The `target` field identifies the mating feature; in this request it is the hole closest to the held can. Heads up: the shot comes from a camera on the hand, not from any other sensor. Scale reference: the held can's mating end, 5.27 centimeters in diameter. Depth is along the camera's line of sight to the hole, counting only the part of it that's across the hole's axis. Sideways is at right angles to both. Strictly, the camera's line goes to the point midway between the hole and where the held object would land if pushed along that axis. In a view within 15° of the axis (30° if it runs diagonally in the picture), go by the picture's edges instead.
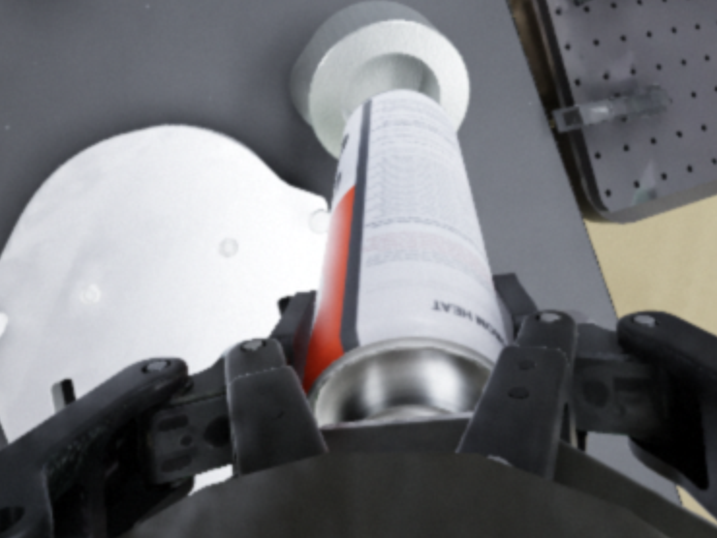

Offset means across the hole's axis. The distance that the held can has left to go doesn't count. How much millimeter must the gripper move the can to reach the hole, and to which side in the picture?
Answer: 5.4 mm to the right
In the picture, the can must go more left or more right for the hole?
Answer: More right
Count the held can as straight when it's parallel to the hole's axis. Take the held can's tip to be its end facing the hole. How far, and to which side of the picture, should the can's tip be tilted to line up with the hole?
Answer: 11° to the left
